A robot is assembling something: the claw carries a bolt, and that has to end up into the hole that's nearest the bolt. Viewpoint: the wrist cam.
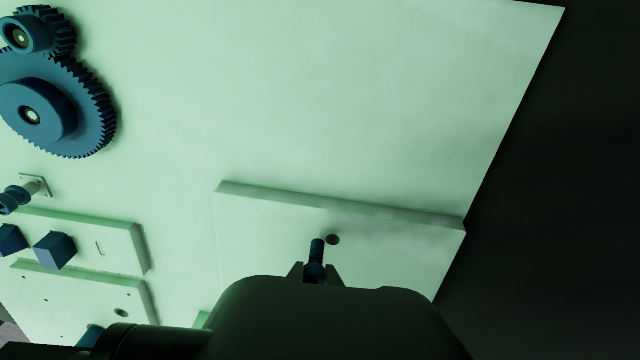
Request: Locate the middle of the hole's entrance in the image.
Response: [332, 239]
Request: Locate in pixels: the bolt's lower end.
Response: [317, 242]
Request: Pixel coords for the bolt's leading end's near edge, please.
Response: [318, 237]
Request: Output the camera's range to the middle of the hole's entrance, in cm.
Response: 19.4 cm
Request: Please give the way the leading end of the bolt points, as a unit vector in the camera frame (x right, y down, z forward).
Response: [0.10, -0.58, 0.81]
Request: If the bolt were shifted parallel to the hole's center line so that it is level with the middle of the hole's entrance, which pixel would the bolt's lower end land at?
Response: [318, 237]
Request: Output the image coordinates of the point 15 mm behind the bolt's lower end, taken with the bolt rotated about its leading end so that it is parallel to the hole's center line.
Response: [314, 261]
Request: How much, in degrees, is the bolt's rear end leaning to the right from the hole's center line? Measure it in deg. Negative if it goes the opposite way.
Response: 0
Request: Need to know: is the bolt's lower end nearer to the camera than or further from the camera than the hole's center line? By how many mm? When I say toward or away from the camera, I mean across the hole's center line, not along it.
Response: 0.1 mm nearer
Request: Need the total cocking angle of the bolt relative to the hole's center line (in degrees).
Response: 3
